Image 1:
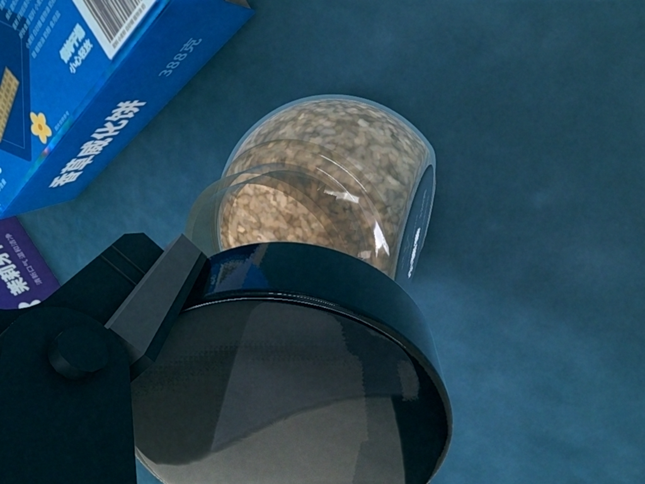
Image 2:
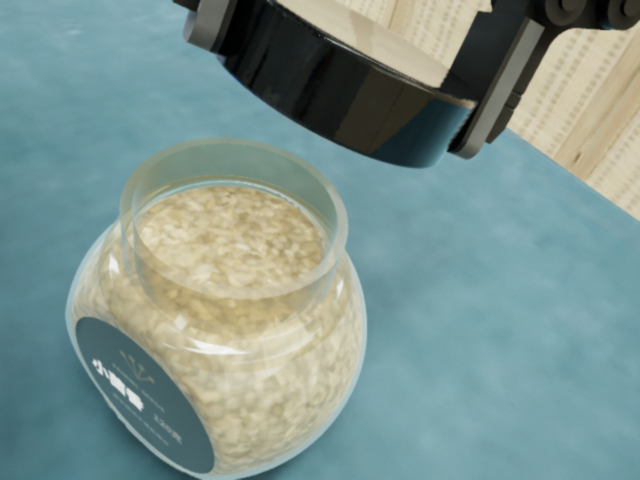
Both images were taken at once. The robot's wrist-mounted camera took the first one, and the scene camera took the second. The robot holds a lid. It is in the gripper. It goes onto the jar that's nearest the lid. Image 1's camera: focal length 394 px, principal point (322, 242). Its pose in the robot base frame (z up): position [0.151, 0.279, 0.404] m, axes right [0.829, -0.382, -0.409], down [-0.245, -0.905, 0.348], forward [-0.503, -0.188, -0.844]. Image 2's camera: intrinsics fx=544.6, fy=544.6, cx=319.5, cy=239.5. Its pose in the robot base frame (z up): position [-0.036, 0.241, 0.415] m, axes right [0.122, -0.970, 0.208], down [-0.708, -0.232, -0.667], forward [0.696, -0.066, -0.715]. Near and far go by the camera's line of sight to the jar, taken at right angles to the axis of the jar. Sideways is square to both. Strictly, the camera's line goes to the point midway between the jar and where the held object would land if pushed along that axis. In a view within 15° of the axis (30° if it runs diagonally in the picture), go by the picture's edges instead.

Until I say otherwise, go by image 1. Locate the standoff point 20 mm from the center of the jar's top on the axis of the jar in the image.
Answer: (221, 301)
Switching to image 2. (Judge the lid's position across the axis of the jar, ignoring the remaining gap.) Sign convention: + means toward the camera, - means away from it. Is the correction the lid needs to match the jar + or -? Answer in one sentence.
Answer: The correction is +.
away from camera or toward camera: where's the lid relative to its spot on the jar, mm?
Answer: away from camera, 19.2 mm
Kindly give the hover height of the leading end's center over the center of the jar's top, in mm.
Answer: 27.4 mm
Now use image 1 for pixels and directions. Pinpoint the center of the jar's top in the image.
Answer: (261, 270)
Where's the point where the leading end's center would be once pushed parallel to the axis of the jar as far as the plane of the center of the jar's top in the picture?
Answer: (336, 307)
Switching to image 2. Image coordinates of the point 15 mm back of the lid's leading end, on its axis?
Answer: (357, 44)
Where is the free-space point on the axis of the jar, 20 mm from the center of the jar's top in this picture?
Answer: (247, 149)
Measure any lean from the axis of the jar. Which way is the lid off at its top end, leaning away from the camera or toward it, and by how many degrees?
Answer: Away from the camera, 16°
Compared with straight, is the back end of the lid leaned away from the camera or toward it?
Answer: Away from the camera
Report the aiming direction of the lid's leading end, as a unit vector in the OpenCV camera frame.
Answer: [-0.45, 0.77, 0.46]
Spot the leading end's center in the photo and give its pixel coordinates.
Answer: (329, 98)
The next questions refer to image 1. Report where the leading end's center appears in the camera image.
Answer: (292, 364)
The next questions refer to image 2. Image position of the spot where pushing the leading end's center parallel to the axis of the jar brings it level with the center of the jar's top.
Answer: (309, 176)
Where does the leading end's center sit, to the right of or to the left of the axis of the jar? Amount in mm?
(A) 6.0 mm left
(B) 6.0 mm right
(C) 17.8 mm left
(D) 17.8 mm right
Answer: D
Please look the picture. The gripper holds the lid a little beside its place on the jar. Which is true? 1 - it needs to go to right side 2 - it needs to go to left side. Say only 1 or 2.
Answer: 2
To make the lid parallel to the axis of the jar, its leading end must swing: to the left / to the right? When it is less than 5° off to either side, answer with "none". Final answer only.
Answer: right
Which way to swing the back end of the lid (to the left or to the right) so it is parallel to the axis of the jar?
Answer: left
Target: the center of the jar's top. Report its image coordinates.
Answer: (239, 207)
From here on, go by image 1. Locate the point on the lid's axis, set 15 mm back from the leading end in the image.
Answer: (282, 418)
